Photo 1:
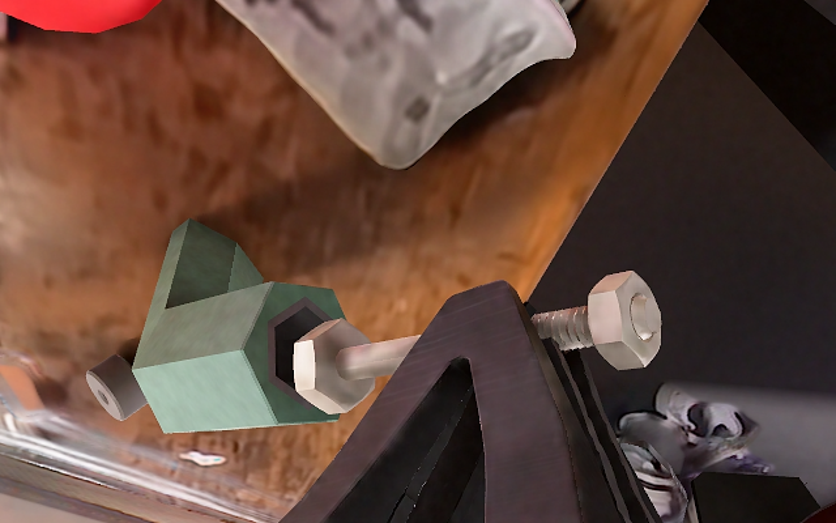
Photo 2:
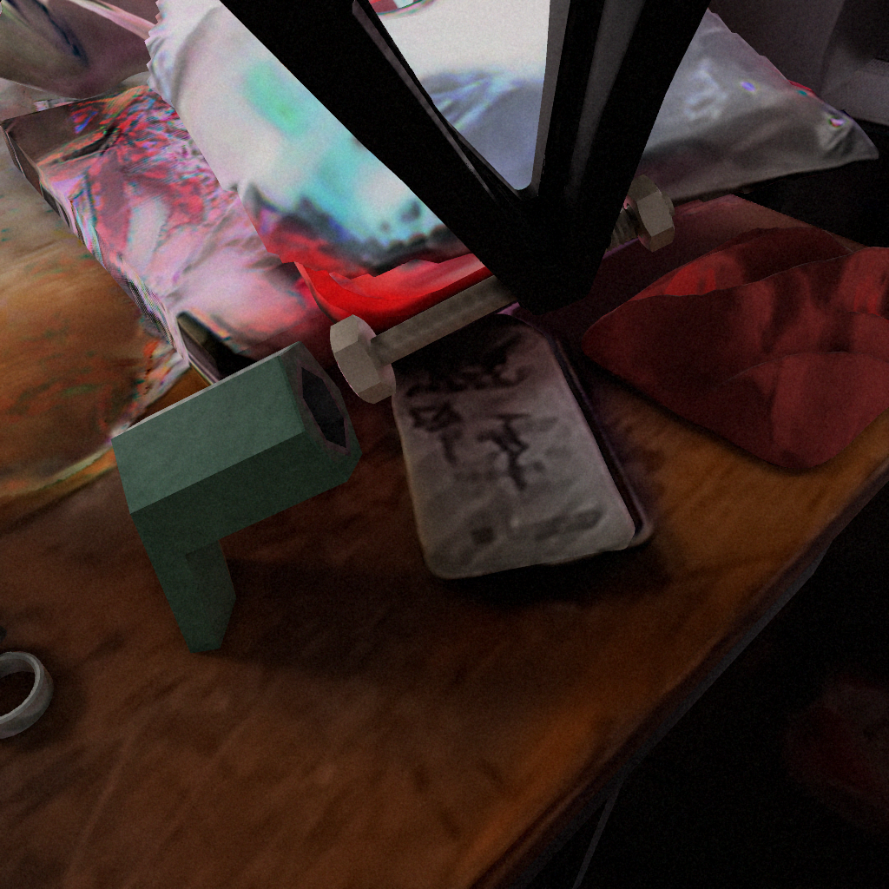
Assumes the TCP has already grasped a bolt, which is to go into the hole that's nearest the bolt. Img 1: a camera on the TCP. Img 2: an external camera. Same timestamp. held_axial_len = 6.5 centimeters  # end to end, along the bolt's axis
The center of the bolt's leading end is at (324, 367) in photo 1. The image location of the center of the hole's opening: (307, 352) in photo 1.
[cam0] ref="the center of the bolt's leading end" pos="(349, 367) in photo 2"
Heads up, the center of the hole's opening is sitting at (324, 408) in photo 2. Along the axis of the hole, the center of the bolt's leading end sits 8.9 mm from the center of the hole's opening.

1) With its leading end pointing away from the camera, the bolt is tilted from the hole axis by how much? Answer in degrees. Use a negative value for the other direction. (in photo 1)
1
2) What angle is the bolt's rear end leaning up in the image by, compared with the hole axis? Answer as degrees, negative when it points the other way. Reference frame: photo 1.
1
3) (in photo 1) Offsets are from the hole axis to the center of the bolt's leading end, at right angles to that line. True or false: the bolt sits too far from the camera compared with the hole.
False
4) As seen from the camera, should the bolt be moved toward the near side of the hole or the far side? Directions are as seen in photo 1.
far
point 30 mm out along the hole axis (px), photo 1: (422, 333)
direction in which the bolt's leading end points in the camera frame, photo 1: [-0.74, 0.19, 0.65]
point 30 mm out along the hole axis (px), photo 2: (460, 343)
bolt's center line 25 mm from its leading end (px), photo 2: (465, 307)
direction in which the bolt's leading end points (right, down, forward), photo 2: [-0.89, 0.43, 0.18]
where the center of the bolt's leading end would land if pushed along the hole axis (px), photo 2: (309, 386)
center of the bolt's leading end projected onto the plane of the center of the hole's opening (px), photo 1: (292, 372)
